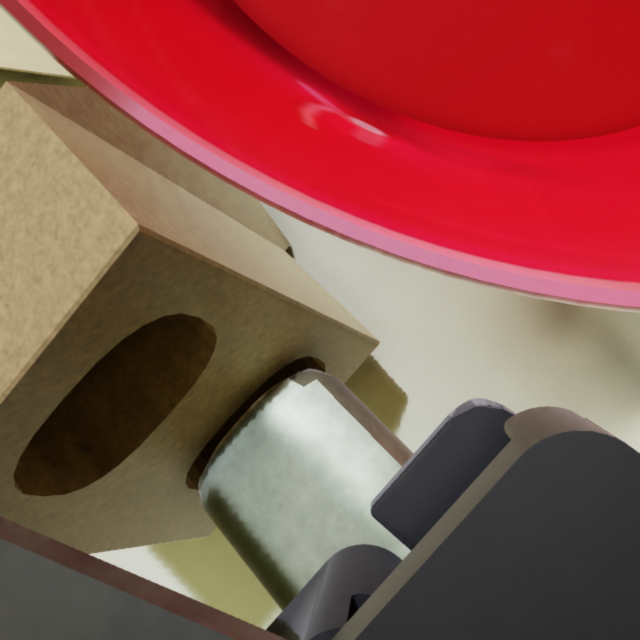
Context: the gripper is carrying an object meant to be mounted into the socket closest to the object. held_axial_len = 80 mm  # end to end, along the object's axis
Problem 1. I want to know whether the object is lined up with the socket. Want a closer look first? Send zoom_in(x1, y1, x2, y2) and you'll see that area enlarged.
zoom_in(40, 220, 360, 540)
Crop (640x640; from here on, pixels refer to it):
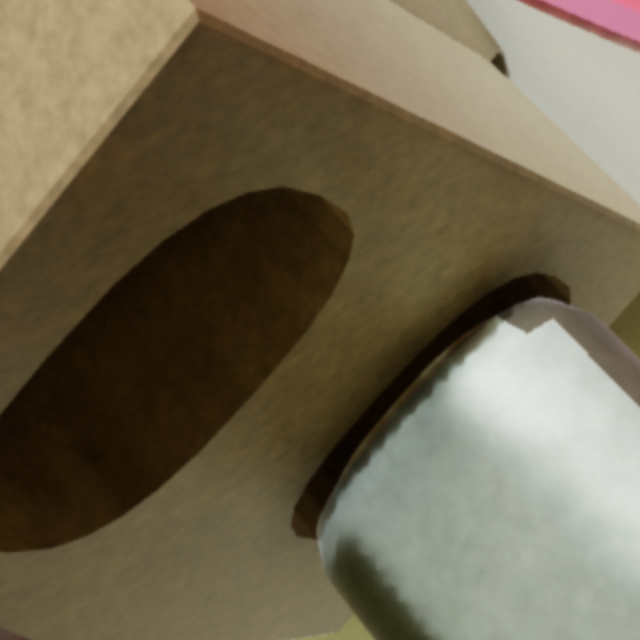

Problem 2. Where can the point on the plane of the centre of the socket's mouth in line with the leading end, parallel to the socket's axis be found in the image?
(425, 401)

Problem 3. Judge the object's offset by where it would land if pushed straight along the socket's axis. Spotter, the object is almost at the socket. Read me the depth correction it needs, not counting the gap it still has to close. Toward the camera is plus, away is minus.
-4.3 mm

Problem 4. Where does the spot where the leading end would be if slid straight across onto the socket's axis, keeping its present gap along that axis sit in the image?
(440, 416)

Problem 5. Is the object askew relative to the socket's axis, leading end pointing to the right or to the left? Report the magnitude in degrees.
Left, 1°

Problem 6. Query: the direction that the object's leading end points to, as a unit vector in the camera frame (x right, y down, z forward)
[-0.65, -0.63, 0.43]

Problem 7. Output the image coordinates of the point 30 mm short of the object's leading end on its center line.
(587, 584)

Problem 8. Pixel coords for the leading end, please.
(431, 407)

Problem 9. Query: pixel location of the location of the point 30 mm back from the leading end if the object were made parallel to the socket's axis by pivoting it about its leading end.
(585, 586)

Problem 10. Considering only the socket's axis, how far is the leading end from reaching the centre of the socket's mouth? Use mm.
1.1 mm
